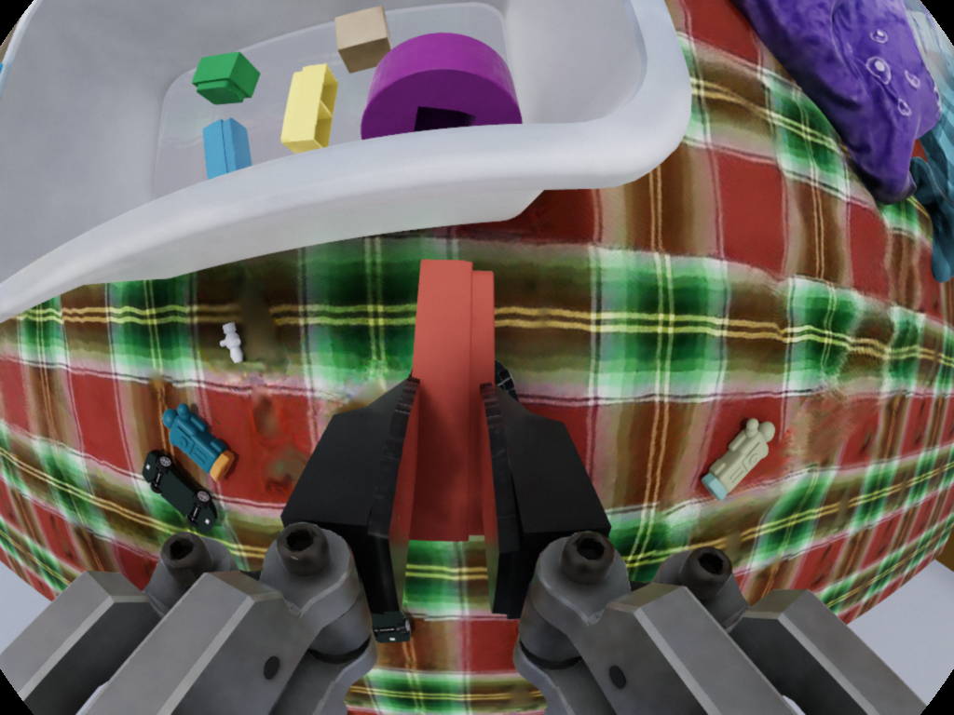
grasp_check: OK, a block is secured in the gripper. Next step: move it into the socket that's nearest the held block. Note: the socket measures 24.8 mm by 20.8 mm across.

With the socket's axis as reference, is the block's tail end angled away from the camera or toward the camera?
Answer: toward

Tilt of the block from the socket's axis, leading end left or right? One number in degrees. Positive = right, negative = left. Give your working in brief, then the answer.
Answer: Leading end at (457, 282)
50 mm back along its center line: (451, 466)
If it were straight, that would be at (466, 466)
The difference has a component of 15.2 px left
At about 4.16 px/mm, that's 15.2 / 4.16 = 3.7 mm
Its tail end leans asin(3.7 / 50) = 4° that way, so its leading end points right
Answer: 4

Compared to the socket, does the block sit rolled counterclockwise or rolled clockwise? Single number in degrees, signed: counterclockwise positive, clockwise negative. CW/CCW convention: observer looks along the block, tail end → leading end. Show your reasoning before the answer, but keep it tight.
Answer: Across its leading end, its midline runs from (423, 282) to (490, 284)
Matched to the socket, that would run from (424, 278) to (489, 287)
So it's rolled about 11° counterclockwise
Answer: 11

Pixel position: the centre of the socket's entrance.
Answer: (441, 135)

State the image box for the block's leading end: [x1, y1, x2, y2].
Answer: [421, 259, 492, 302]

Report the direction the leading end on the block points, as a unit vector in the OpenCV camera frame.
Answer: [0.01, -0.94, 0.34]

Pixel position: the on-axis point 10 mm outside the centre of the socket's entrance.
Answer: (441, 152)

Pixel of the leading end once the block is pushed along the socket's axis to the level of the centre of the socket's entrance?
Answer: (451, 134)

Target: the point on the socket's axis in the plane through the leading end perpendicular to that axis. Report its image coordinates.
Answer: (444, 283)
